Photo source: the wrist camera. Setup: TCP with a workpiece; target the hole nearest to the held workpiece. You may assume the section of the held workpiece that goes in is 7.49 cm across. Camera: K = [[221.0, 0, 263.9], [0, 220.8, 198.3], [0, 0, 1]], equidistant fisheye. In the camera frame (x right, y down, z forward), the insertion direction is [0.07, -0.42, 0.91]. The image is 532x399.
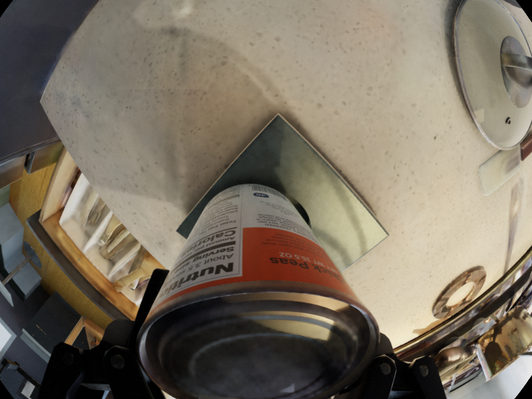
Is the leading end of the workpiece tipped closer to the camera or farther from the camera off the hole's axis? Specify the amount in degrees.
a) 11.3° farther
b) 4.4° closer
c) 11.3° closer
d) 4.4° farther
a
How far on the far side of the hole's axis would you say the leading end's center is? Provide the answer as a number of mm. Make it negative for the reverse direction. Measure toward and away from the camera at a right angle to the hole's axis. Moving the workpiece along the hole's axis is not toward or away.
-3.8
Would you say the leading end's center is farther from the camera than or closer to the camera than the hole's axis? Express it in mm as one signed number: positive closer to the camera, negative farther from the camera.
3.8
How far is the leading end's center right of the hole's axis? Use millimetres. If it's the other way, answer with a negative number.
-8.7
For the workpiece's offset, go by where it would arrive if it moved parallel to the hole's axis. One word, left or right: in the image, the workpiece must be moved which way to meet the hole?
right
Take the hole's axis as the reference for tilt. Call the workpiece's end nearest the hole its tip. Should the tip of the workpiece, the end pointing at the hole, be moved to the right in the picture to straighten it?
Yes
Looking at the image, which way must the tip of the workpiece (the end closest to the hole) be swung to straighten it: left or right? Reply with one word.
right
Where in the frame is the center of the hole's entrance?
(262, 233)
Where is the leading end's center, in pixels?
(249, 234)
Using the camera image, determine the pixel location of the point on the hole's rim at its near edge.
(270, 188)
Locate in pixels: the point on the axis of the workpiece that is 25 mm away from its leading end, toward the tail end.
(250, 250)
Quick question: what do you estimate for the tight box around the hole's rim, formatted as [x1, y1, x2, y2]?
[214, 187, 311, 269]
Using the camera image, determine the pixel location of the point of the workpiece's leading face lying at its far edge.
(244, 276)
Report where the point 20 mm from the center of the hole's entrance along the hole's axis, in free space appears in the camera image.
(259, 249)
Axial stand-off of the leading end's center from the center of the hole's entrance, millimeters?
9.5 mm
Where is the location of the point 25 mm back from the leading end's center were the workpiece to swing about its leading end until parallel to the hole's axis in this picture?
(245, 256)
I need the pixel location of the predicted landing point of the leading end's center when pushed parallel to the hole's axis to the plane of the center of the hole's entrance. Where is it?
(251, 227)
